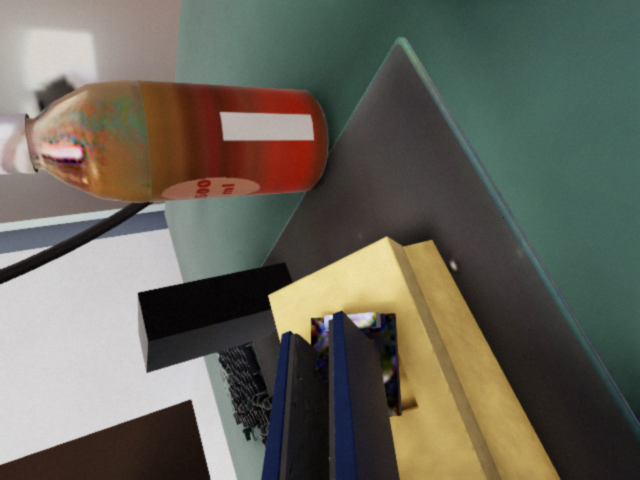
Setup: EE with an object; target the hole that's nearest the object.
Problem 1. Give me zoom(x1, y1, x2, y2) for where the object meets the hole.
zoom(310, 190, 600, 480)
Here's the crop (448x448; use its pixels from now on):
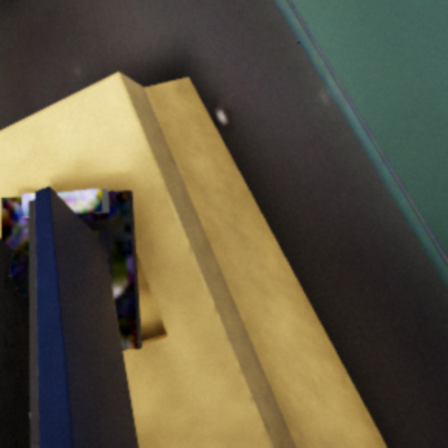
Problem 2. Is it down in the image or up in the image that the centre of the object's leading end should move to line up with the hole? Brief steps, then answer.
Leading end at [68, 266], hole at [75, 282]
Gap along the axis ≈ 4.1 mm
Pushed straight in, it lands at [74, 266]
Its miss has a component of 16.3 px up in the image
Scale that way ≈ 3.89 px/mm
Offset = 16.3 / 3.89 = 4.2 mm
=> Down
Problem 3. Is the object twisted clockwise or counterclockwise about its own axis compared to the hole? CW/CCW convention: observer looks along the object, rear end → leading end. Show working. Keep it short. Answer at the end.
Across its leading end, its midline runs from [66, 194] to [71, 343]
Matched to the hole, that would run from [46, 199] to [92, 340]
So it's rolled about 18° clockwise
=> Clockwise
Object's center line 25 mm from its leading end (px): [24, 270]
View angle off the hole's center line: 24°
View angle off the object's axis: 24°
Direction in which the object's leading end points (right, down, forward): [0.48, 0.23, 0.85]
